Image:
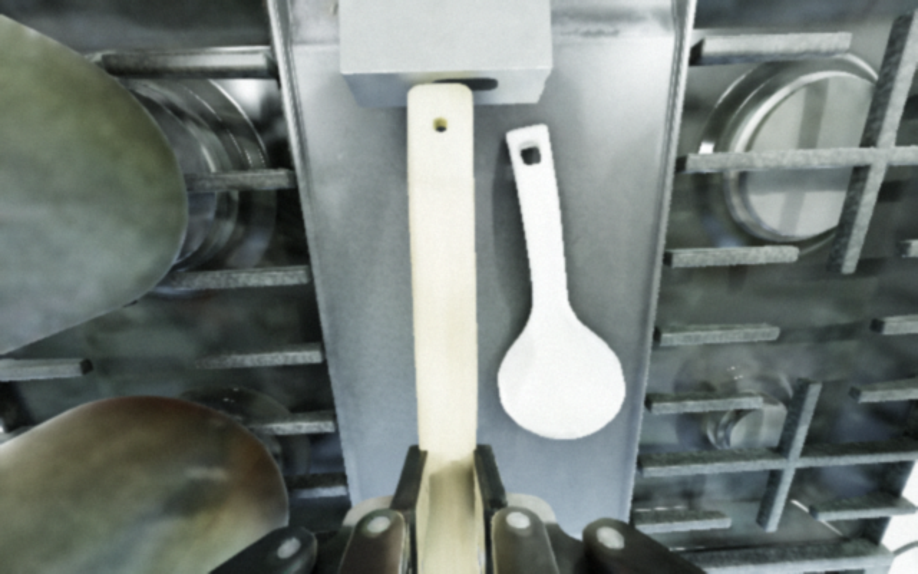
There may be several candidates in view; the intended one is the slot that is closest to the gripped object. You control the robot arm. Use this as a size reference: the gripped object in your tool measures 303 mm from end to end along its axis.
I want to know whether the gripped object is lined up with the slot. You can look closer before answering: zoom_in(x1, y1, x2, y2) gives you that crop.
zoom_in(340, 20, 660, 340)
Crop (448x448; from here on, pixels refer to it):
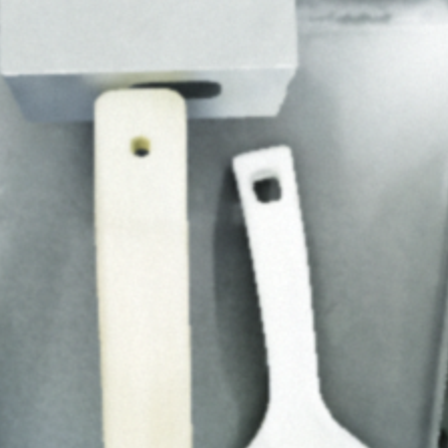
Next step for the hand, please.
Swing the gripped object's back end 5 degrees away from the viewer, pivoting on its leading end. Move the gripped object 10.2 mm to the right and 1.1 mm away from the viewer. Then guide it straight in.
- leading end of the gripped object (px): (139, 96)
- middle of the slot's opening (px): (174, 90)
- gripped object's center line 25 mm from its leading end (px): (142, 176)
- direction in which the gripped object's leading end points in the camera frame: [-0.04, -0.99, 0.12]
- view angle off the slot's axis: 55 degrees
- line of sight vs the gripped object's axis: 50 degrees
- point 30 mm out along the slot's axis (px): (178, 191)
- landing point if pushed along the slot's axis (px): (139, 89)
